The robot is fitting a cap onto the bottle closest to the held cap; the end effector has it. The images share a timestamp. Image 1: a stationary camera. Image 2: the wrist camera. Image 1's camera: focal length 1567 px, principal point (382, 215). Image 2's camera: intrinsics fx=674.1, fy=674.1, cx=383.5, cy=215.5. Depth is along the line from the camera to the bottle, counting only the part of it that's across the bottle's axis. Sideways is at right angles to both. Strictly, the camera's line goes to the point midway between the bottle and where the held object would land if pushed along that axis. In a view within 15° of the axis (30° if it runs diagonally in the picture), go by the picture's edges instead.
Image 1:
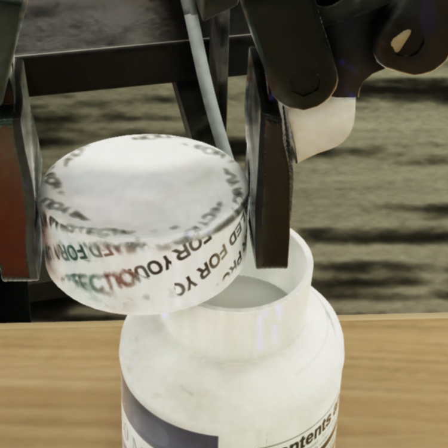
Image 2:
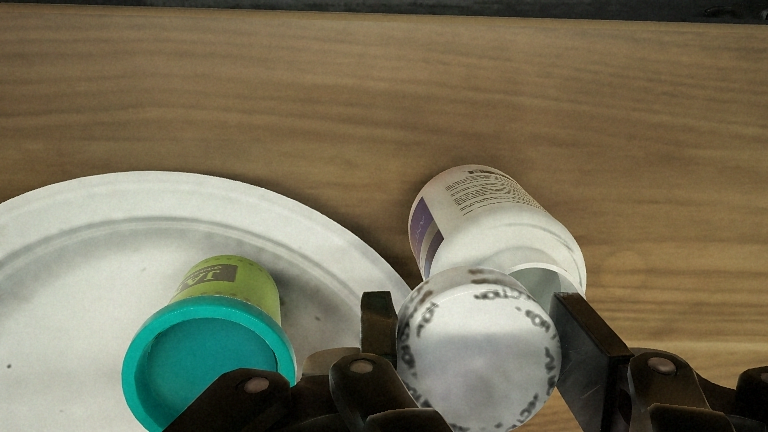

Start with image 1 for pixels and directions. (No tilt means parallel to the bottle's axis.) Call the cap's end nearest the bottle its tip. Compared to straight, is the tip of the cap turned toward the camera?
Yes

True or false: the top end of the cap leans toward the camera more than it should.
False

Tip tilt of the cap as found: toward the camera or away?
As found, the tip is tilted 5° toward the camera.

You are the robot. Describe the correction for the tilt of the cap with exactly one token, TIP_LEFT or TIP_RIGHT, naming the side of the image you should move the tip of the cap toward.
TIP_LEFT

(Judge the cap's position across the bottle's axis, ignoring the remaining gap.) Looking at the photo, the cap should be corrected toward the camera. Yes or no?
No

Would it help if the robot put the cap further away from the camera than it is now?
Yes

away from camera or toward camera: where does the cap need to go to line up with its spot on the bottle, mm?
away from camera, 3.8 mm

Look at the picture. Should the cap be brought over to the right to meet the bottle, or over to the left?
right

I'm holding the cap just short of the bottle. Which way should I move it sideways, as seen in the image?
Right.
